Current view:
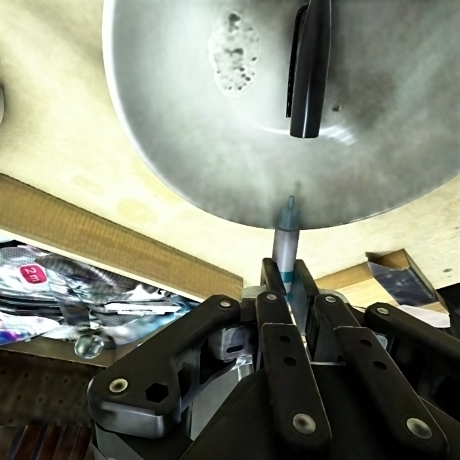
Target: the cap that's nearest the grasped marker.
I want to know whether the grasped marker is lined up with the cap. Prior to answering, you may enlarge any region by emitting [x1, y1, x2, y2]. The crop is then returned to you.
[220, 80, 420, 280]
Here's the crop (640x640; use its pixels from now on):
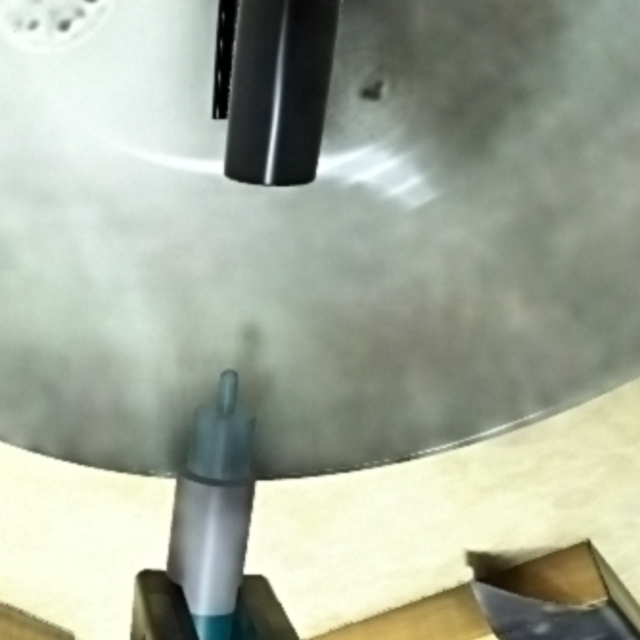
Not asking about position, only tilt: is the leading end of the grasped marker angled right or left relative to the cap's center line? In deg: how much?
1 degree right
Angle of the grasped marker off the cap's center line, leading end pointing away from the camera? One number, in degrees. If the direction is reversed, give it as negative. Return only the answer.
9
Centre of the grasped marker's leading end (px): (230, 368)
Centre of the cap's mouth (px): (268, 177)
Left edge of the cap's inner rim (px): (228, 175)
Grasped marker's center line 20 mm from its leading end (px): (214, 494)
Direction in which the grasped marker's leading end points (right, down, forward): [0.06, -0.95, -0.32]
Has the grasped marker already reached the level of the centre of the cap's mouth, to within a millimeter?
No
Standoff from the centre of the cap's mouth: 28 mm
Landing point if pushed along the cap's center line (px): (251, 174)
